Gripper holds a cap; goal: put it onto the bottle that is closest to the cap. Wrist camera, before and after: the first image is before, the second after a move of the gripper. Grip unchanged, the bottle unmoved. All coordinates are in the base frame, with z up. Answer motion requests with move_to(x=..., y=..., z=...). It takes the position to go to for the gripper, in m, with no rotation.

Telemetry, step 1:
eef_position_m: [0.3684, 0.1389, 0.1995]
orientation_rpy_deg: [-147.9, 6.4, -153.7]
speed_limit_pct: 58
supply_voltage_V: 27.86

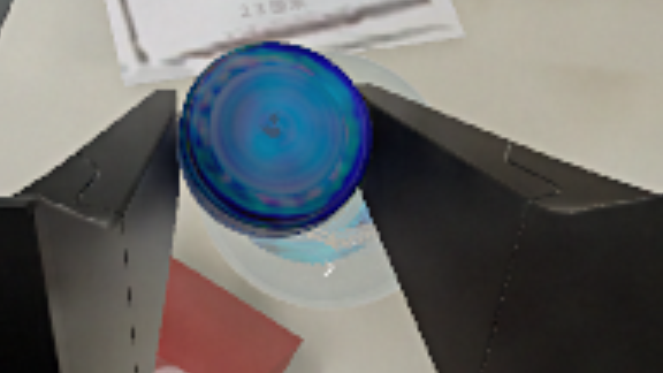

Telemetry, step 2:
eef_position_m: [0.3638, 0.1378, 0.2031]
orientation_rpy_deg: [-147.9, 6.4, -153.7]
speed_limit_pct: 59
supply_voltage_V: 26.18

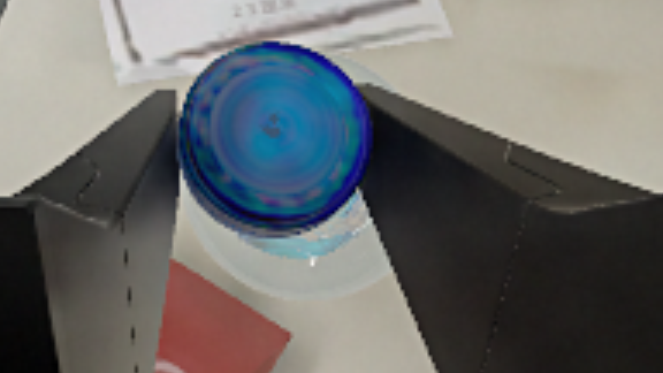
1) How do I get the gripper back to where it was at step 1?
move_to(x=0.3684, y=0.1389, z=0.1995)
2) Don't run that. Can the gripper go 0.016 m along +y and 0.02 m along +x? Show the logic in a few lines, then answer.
Now at [0.3638, 0.1378, 0.2031]
Move by [0.0200, 0.0160, 0.0000]
x: 0.3638 + 0.0200 = 0.3838
y: 0.1378 + 0.0160 = 0.1538
z: 0.2031 + 0.0000 = 0.2031
Answer: move_to(x=0.3838, y=0.1538, z=0.2031)
